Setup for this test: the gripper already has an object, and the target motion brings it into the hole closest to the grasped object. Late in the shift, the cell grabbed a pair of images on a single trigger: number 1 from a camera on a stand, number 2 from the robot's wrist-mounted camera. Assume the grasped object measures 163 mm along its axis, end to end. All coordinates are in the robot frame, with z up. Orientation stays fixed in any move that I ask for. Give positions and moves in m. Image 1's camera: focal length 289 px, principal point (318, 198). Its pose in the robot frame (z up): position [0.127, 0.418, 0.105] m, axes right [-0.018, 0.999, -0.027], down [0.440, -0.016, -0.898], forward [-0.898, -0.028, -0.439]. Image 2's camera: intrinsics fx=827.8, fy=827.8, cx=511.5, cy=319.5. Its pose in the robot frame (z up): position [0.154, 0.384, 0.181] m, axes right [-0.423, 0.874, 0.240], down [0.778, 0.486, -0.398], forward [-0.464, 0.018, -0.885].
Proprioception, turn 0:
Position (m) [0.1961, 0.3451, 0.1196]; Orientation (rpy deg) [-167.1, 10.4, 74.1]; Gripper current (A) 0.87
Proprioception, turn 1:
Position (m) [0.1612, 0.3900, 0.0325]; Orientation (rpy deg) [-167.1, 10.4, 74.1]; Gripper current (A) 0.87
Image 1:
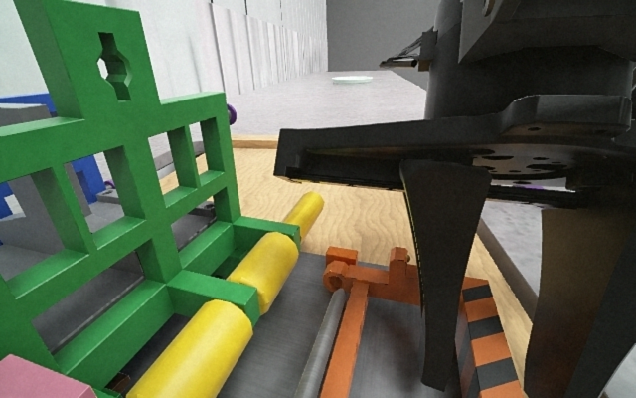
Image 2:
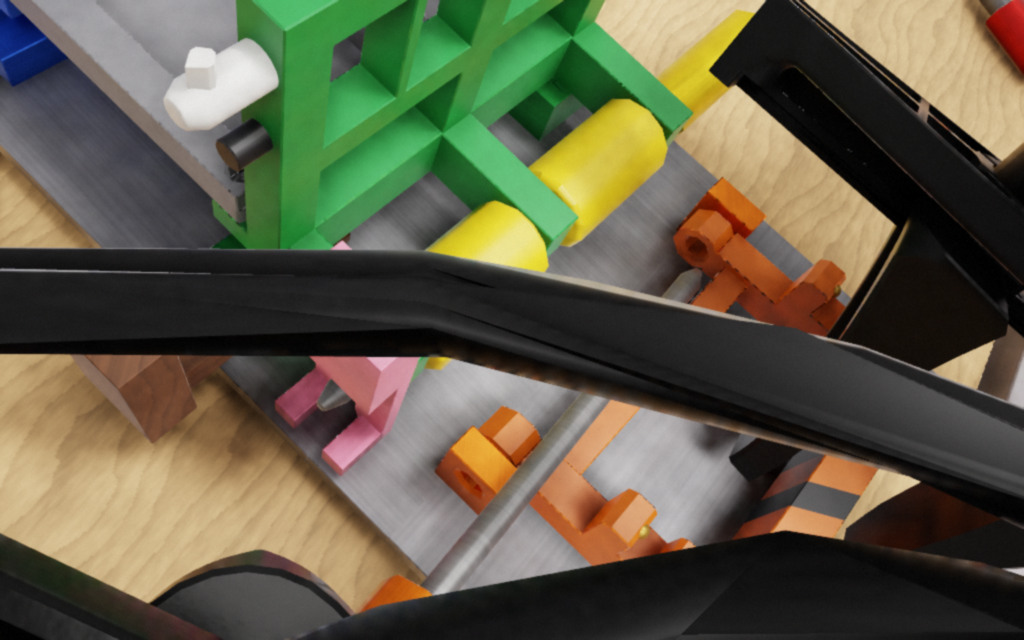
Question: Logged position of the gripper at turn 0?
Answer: [0.1961, 0.3451, 0.1196]
